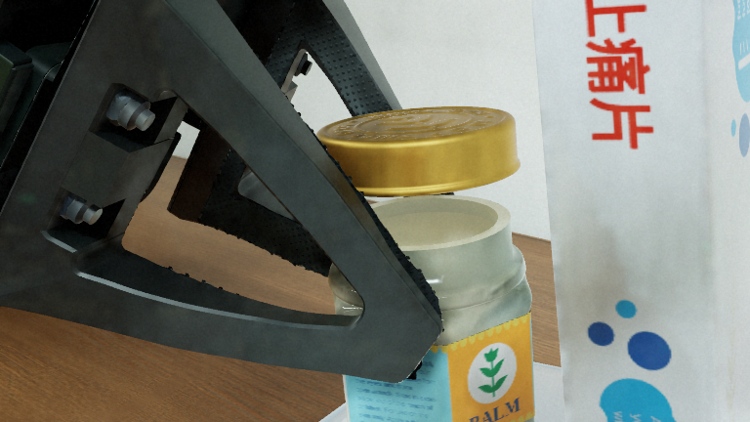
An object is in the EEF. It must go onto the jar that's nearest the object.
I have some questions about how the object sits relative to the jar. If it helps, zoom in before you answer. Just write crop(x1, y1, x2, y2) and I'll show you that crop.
crop(210, 80, 510, 380)
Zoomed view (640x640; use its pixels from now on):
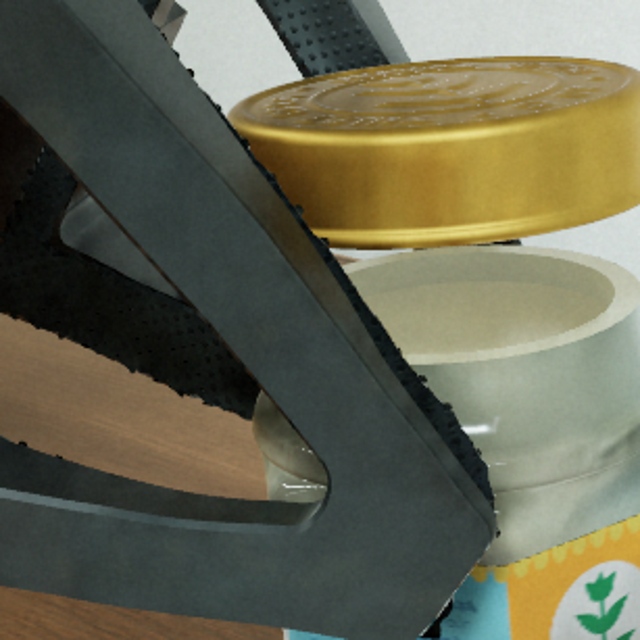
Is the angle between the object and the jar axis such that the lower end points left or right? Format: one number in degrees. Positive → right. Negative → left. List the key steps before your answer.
Lower end at [445, 199]
10 mm back along its center line: [436, 93]
If it were straight, that would be at [437, 95]
The difference has a component of 0.4 px left
At about 10.91 px/mm, that's 0.4 / 10.91 = 0.0 mm
Its rear end leans asin(0.0 / 10) = 0° that way
So: 0
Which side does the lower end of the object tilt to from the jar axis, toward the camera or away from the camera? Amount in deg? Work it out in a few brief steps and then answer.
Lower end at [445, 199]
10 mm back along its center line: [436, 93]
If it were straight, that would be at [437, 95]
The difference has a component of 1.4 px away from the camera
At about 2.41 px/mm, that's 1.4 / 2.41 = 0.6 mm
Its rear end leans asin(0.6 / 10) = 3° that way, so its lower end points toward the camera
So: toward, 3°
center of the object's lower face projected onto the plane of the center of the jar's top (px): [452, 300]
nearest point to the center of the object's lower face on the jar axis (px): [445, 199]
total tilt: 3°
